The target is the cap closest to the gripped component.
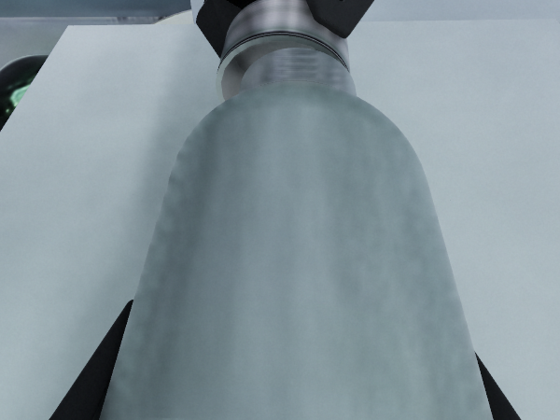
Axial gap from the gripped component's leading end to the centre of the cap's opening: 6.9 mm
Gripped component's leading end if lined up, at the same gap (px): (281, 103)
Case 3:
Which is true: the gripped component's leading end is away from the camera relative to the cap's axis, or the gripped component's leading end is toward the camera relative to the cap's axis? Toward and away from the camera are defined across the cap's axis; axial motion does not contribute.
Toward
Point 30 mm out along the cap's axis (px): (277, 150)
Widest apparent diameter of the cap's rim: 125 px
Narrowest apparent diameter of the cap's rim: 93 px
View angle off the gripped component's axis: 38°
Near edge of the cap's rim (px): (285, 40)
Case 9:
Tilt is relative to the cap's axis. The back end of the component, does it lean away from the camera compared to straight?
No
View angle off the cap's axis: 42°
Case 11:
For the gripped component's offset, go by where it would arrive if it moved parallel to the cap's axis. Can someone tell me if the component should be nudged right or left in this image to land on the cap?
It should be nudged left.
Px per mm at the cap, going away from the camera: 2.0
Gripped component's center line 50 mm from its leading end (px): (295, 207)
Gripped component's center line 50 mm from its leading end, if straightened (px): (291, 215)
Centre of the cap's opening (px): (282, 90)
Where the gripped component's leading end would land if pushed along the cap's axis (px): (297, 83)
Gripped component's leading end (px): (296, 96)
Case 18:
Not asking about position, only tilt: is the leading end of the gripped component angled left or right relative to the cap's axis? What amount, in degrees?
Left, 1°
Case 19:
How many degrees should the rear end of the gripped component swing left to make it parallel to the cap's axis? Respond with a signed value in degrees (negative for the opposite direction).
1
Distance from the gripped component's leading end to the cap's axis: 6.6 mm
